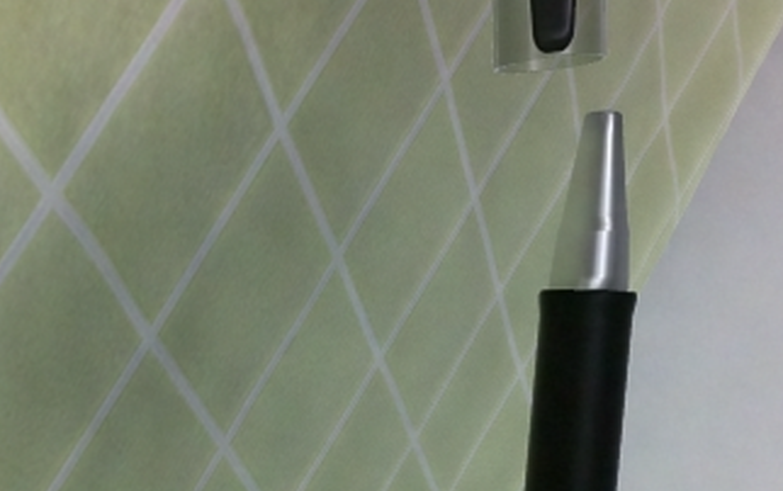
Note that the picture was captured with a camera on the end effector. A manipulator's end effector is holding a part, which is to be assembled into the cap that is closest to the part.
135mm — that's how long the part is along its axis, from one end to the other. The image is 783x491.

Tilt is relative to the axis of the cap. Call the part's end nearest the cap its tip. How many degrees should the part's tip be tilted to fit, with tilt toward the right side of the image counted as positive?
-5°

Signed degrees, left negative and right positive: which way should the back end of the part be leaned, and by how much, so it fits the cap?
+5°

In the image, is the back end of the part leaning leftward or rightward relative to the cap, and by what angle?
Leftward, 5°

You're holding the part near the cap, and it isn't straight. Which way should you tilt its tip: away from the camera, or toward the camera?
toward

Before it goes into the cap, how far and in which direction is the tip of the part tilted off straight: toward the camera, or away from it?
3° away from the camera

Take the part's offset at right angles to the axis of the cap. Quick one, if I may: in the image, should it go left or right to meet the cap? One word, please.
left

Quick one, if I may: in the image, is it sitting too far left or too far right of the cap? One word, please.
right
